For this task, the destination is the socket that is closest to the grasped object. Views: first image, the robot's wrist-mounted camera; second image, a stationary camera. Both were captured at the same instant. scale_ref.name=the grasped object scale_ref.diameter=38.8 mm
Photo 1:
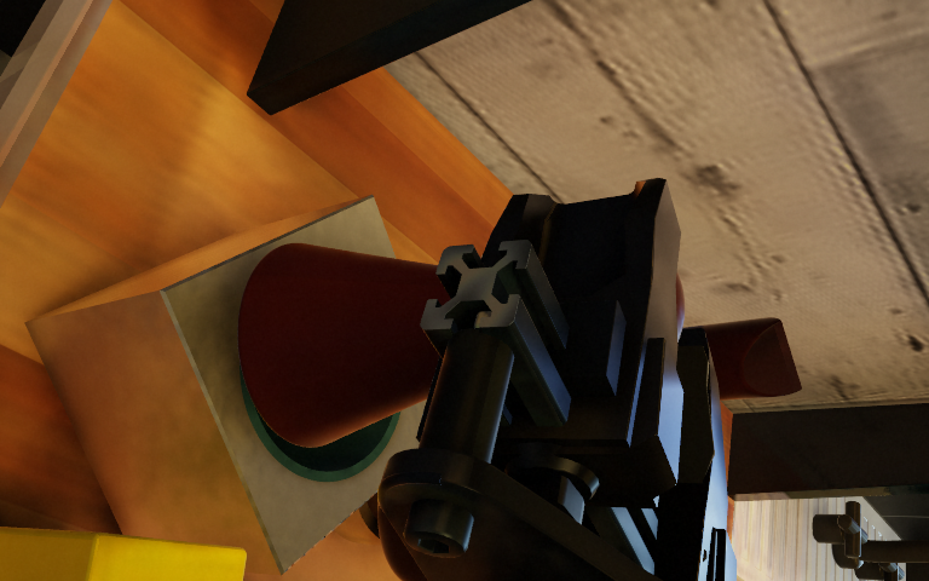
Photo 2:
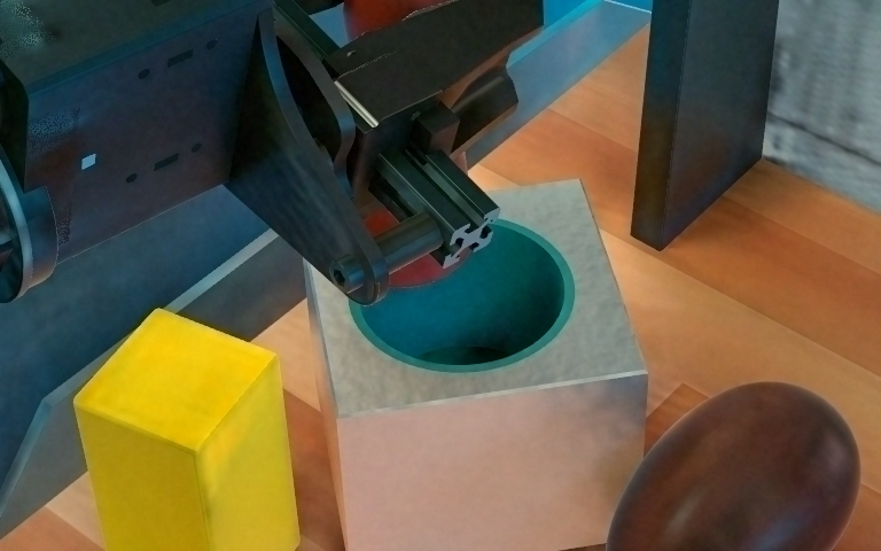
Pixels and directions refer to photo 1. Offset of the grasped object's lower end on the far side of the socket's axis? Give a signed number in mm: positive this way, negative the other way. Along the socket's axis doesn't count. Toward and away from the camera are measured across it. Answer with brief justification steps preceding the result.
Photo 1: leading end at (304, 344), socket at (330, 369)
Photo 2: leading end at (382, 221), socket at (461, 290)
Let g be the gap along the axis, d the offset away from photo 1's camera, and s the offset downward in photo 1
s ≈ -5.6 mm
In photo 1 it looks -4.3 mm out along the axis: 0.68 g + 0.73 d + 0.02 s = -4.3
In photo 2 it looks -15.9 mm across the axis (right is positive): 0.99 d - 0.17 s = -15.9
Solving: g = 12.1 mm, d = -17.0 mm
Answer: -17.0
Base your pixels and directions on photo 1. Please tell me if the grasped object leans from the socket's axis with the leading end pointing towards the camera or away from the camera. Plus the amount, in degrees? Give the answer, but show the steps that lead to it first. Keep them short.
If it were straight, the grasped object would be seen about 42° from end-on
It's seen about 53° from end-on
Its back end leans 53 - 42 = 11° away from the camera, so its leading end points towards the camera
Answer: 11 degrees towards
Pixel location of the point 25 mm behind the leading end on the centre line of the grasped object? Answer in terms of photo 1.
(417, 329)
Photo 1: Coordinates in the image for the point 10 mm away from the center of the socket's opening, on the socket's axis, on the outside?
(363, 365)
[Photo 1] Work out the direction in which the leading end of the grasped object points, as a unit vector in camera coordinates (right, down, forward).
[-0.89, 0.13, 0.45]
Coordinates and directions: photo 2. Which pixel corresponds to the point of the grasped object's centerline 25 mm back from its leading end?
(401, 132)
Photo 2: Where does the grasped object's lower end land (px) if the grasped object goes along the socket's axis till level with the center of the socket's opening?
(385, 264)
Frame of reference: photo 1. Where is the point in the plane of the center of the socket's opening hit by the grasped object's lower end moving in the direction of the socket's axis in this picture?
(263, 350)
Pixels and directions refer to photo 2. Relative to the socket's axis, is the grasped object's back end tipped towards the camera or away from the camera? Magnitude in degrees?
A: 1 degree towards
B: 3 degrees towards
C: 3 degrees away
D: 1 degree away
B
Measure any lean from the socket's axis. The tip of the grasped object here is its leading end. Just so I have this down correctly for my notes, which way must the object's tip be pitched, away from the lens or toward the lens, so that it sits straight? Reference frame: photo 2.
Toward
